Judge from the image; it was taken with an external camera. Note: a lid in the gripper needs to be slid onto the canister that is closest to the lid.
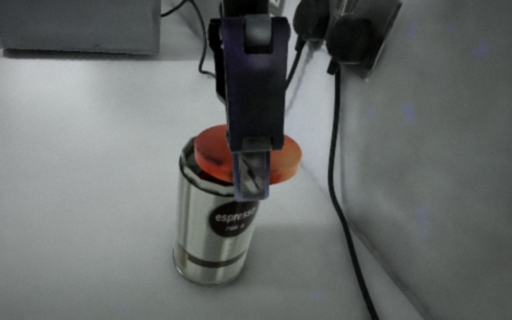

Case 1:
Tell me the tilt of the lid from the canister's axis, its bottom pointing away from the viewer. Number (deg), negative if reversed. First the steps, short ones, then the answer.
If it were straight, the lid would be seen about 53° from end-on
It's seen about 62° from end-on
Its tail end leans 62 - 53 = 9° away from the viewer, so its bottom points toward the viewer
Final answer: -9
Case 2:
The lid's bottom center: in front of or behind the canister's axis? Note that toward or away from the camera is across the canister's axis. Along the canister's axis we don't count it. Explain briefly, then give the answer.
Bottom at [247, 156], canister at [227, 155]
Gap along the axis ≈ 12.2 mm
Pushed straight on, it lands at [244, 169]
Its miss has a component of 9.9 px toward the viewer
Scale that way ≈ 0.81 px/mm
Offset = 9.9 / 0.81 = 12.2 mm
Final answer: In front
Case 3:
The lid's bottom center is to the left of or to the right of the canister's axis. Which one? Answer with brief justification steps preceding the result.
Bottom at [247, 156], canister at [227, 155]
Gap along the axis ≈ 12.2 mm
Pushed straight on, it lands at [244, 169]
Its miss has a component of 19.8 px to the right
Scale that way ≈ 1.31 px/mm
Offset = 19.8 / 1.31 = 15.1 mm
Final answer: Right
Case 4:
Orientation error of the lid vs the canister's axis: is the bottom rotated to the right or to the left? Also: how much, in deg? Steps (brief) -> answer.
Bottom at [247, 156]
10 mm back along its center line: [249, 144]
If it were straight, that would be at [250, 145]
The difference has a component of 1.2 px to the left
At about 1.41 px/mm, that's 1.2 / 1.41 = 0.9 mm
Its tail end leans asin(0.9 / 10) = 5° that way, so its bottom points to the right
Final answer: 5° right
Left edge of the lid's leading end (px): [195, 150]
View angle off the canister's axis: 52°
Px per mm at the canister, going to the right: 1.3
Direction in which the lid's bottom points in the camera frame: [-0.12, 0.87, 0.47]
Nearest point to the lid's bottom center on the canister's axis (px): [229, 143]
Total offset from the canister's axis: 19.4 mm
